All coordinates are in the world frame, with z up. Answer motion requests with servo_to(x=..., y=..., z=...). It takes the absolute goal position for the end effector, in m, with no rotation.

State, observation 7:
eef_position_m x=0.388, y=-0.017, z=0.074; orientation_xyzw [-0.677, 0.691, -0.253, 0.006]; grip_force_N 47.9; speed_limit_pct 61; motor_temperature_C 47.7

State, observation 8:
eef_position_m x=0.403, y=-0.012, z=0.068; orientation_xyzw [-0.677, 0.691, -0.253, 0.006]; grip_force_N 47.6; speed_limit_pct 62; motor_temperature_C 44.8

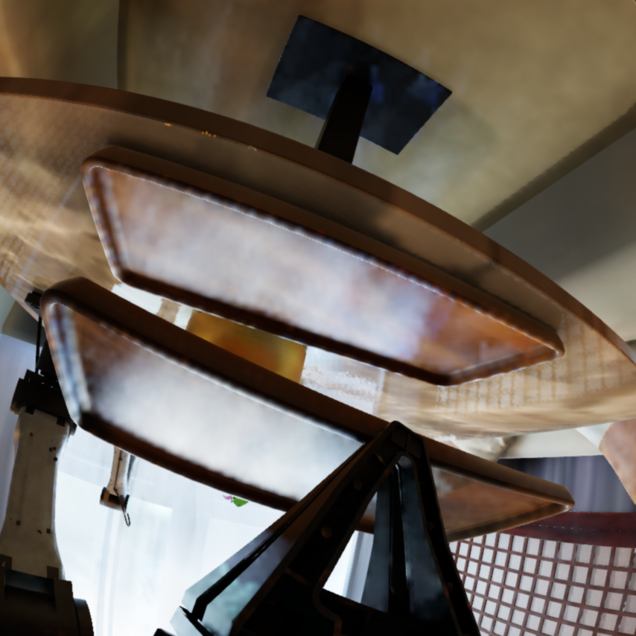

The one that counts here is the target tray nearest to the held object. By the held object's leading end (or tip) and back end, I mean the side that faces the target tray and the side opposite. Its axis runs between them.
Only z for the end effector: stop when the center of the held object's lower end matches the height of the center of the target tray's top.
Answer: servo_to(x=0.403, y=-0.012, z=-0.006)
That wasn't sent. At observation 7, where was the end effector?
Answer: x=0.388, y=-0.017, z=0.074
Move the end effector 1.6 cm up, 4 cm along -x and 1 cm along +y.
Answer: servo_to(x=0.363, y=-0.002, z=0.084)
